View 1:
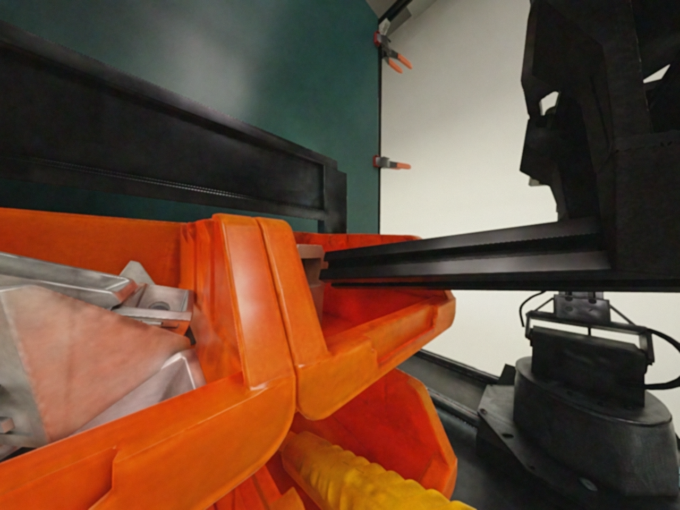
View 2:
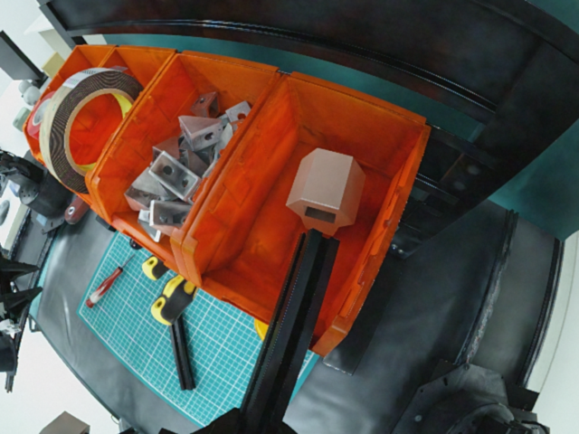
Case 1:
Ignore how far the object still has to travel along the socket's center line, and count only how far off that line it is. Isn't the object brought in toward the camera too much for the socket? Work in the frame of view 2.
Yes

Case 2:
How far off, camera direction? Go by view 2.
2.5 mm too close to the camera.

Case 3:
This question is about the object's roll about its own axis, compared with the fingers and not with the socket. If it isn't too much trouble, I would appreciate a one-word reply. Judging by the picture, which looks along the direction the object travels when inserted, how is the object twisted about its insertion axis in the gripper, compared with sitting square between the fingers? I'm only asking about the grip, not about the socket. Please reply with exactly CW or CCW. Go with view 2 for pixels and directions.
CW

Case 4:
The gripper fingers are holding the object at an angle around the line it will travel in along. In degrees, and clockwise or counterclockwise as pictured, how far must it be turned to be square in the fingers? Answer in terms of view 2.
10 degrees, counterclockwise

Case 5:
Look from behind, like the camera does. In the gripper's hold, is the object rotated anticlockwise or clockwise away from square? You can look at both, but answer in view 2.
It's rotated clockwise by 10 degrees.

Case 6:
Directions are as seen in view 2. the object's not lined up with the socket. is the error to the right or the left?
to the right

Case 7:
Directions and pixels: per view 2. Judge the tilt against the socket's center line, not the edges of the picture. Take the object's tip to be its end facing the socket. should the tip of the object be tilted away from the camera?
no

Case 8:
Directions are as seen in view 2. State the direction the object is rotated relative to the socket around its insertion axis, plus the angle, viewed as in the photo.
clockwise, 27°

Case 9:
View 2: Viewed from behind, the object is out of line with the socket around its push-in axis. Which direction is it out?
Clockwise
